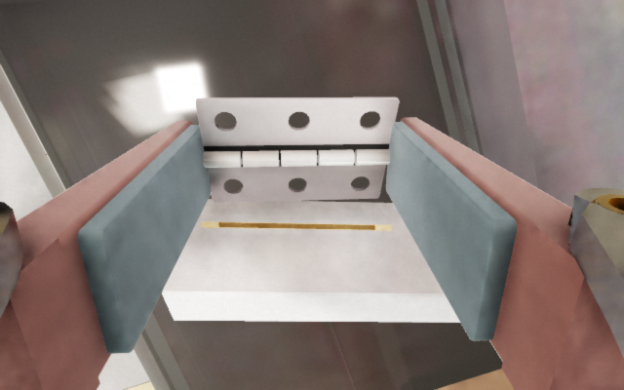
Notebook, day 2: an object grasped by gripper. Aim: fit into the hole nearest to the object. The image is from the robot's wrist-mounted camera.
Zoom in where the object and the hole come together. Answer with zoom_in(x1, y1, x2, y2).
zoom_in(120, 0, 390, 270)
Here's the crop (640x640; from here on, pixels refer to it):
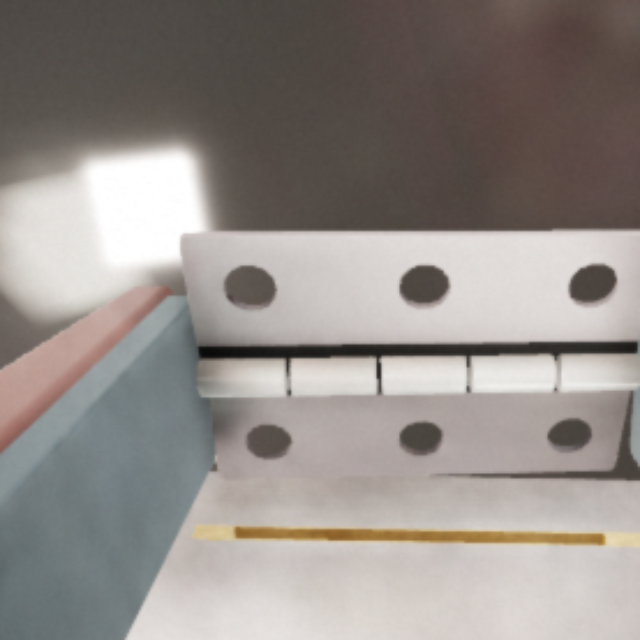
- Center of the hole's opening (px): (420, 536)
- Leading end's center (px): (420, 472)
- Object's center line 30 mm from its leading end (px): (425, 259)
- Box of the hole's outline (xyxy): [231, 526, 606, 545]
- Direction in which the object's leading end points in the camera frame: [-0.04, 0.74, 0.67]
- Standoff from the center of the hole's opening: 12 mm
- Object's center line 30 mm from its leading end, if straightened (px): (425, 271)
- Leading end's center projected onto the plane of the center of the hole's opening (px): (418, 534)
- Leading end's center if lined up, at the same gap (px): (422, 473)
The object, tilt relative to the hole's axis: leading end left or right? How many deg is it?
0 degrees
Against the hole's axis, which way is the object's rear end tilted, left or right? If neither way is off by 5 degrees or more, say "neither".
neither
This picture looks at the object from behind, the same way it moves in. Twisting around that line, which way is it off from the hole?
Counterclockwise.
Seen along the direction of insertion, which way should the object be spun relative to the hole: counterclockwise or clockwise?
It should be spun clockwise.
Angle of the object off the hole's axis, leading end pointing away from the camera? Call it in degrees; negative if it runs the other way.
-4
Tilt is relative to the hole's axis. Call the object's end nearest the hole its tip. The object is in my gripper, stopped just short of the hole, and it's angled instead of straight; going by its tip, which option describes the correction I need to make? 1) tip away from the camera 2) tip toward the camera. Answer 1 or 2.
1
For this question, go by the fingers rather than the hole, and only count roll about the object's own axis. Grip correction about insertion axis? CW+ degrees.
+2°
